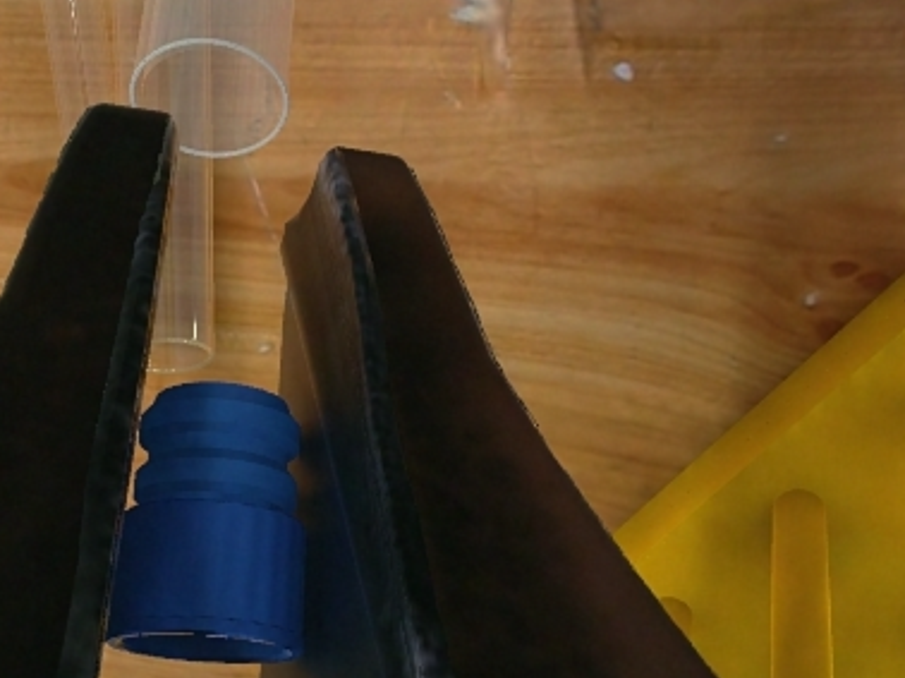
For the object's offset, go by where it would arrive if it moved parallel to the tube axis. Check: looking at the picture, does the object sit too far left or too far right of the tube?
Too far right
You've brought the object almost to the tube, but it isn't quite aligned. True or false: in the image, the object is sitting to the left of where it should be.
False
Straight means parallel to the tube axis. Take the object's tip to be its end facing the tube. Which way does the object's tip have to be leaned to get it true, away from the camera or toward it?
Away
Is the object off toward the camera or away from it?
away
